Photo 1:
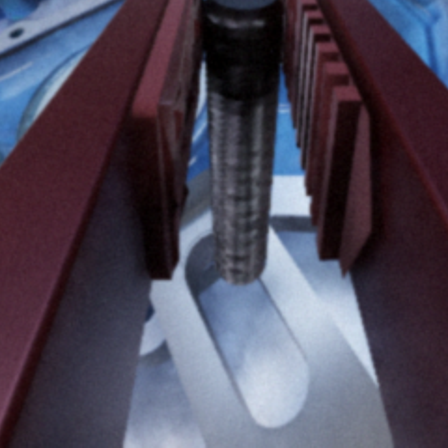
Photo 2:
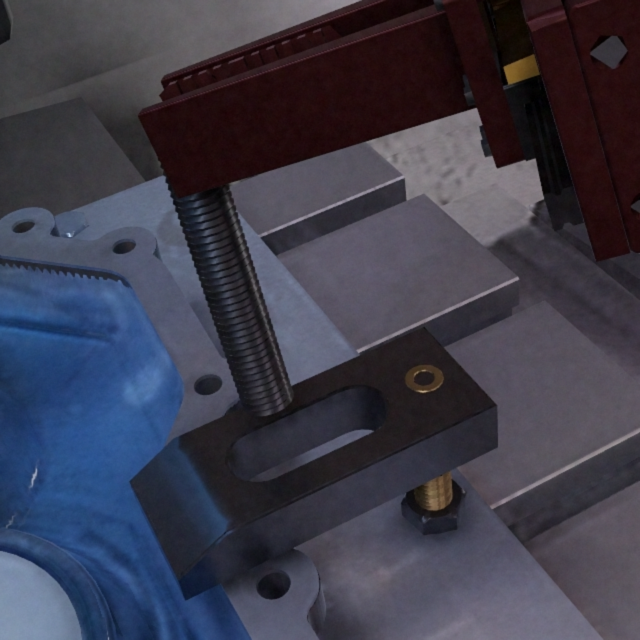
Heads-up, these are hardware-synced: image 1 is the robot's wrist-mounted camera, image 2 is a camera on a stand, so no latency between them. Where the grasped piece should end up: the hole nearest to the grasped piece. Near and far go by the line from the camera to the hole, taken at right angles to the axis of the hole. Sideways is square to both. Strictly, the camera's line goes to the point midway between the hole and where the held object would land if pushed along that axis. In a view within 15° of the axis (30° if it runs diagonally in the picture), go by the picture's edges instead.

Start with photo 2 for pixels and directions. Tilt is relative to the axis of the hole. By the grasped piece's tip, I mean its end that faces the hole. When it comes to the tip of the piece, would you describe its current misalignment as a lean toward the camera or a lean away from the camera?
Toward

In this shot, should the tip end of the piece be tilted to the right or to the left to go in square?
It should be tilted to the left.

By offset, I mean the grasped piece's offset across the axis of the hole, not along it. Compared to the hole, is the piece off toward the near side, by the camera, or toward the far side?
Toward the far side, 5 mm.

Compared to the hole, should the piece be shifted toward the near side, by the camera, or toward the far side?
Toward the near side, 5 mm.

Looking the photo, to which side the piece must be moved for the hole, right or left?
Right
